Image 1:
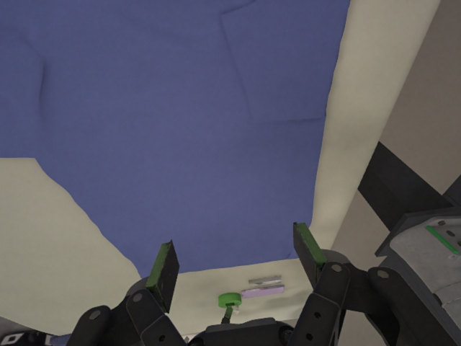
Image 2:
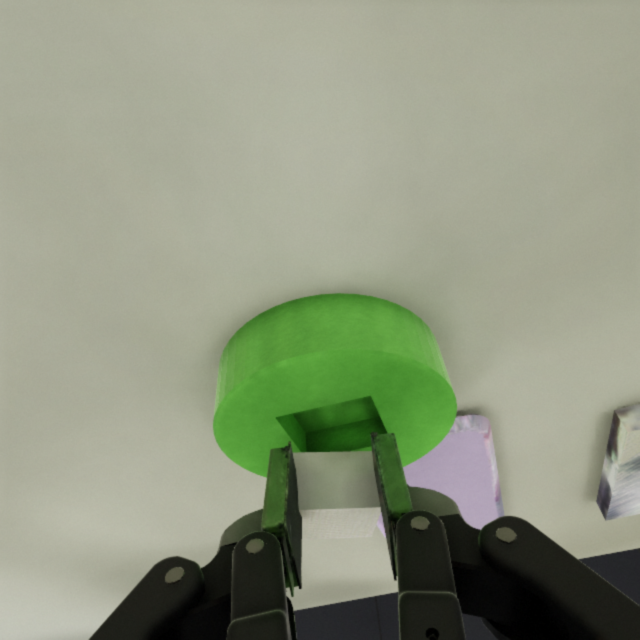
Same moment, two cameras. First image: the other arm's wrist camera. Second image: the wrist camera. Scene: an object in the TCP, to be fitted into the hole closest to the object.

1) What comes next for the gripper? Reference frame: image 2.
Turn the object 22 degrees anticlockwise, as seen from its rear end. Shift the object 4 mm to the right and 14 mm nearer to the camera. Then guide it straight in.
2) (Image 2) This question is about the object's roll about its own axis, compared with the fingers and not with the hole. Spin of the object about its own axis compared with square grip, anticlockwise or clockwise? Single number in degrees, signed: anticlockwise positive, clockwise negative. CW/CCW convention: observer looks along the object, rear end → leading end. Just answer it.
-12
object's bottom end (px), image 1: (233, 306)
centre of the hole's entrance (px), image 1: (230, 304)
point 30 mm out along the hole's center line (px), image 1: (230, 313)
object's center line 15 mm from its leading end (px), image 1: (234, 311)
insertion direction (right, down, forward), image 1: [-0.09, -0.66, 0.75]
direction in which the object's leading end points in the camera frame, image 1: [-0.11, -0.66, 0.74]
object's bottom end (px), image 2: (329, 469)
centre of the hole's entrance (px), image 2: (336, 430)
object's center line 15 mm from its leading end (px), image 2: (333, 509)
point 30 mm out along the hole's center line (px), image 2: (345, 511)
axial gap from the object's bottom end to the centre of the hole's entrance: 8 mm
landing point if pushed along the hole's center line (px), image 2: (328, 450)
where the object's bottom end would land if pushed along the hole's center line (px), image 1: (233, 304)
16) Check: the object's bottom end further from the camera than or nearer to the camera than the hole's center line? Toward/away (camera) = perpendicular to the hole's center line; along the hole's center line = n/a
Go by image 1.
further
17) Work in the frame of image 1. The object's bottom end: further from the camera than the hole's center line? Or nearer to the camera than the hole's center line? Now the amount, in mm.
6 mm further
